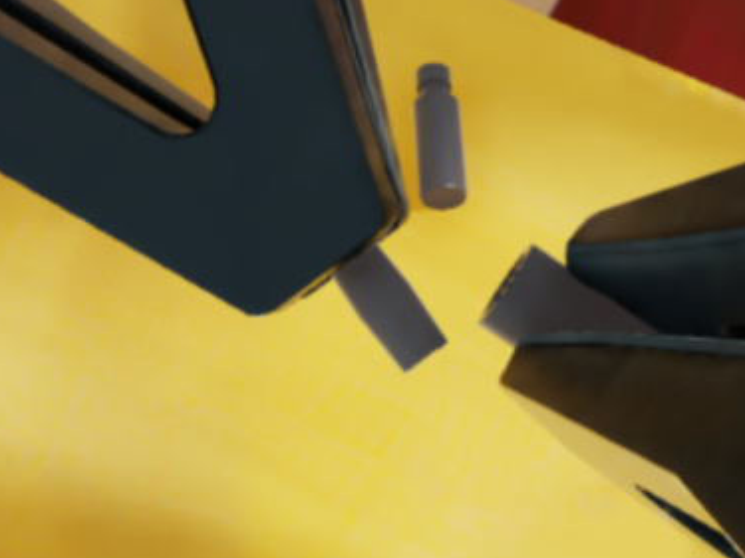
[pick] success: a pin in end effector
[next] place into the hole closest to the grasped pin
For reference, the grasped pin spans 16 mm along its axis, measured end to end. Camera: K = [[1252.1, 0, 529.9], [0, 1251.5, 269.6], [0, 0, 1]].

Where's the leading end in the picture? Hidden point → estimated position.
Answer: [427, 357]
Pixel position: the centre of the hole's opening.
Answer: [504, 283]
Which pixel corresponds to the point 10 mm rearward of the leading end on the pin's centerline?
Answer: [356, 262]
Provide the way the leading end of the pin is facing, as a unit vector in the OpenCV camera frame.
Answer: [0.60, 0.80, -0.05]
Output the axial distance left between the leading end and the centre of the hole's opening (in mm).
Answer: 2.1 mm
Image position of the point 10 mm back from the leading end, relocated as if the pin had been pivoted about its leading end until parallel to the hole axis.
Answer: [327, 291]
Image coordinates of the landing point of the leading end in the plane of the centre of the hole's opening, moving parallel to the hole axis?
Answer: [447, 371]
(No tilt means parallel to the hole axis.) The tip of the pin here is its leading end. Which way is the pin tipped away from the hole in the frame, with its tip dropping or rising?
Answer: dropping
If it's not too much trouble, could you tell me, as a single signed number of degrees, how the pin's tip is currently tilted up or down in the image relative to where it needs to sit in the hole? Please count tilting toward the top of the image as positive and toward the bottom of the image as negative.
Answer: -20°
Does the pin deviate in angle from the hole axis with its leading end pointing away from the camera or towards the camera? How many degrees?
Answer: towards, 6°
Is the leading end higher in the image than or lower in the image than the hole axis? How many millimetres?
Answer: lower, 8.9 mm
